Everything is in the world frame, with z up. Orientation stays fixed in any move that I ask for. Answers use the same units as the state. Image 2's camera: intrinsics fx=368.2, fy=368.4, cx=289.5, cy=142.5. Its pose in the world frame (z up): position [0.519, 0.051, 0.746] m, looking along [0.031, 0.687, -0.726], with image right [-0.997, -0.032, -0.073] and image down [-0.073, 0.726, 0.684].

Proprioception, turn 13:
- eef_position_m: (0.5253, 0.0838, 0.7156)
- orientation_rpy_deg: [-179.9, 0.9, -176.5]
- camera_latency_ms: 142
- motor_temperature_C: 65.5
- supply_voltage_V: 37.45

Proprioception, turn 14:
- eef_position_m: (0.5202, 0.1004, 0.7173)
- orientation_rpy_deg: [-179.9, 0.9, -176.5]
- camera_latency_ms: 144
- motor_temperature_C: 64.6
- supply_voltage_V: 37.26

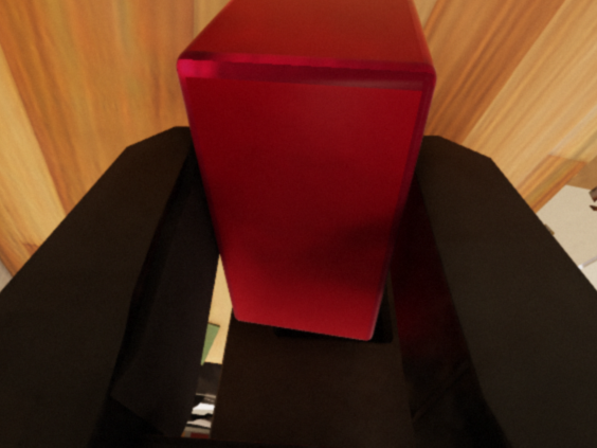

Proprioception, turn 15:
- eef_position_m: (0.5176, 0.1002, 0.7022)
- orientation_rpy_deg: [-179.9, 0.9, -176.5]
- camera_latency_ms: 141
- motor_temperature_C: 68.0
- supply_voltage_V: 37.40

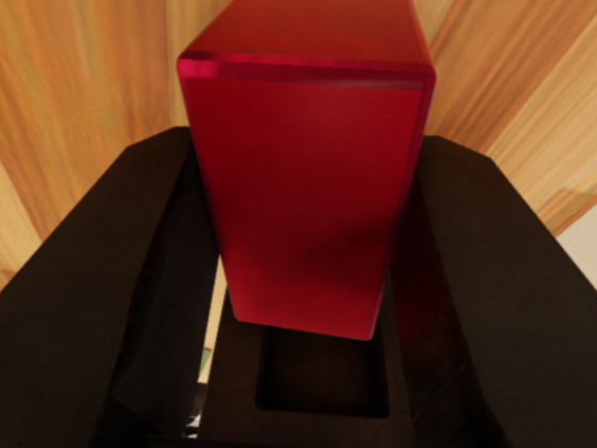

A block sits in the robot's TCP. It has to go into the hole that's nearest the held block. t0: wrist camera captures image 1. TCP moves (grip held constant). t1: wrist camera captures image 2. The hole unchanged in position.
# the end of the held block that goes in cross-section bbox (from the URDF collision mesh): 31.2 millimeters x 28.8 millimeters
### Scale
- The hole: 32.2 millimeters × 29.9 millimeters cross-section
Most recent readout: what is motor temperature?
68.0 C
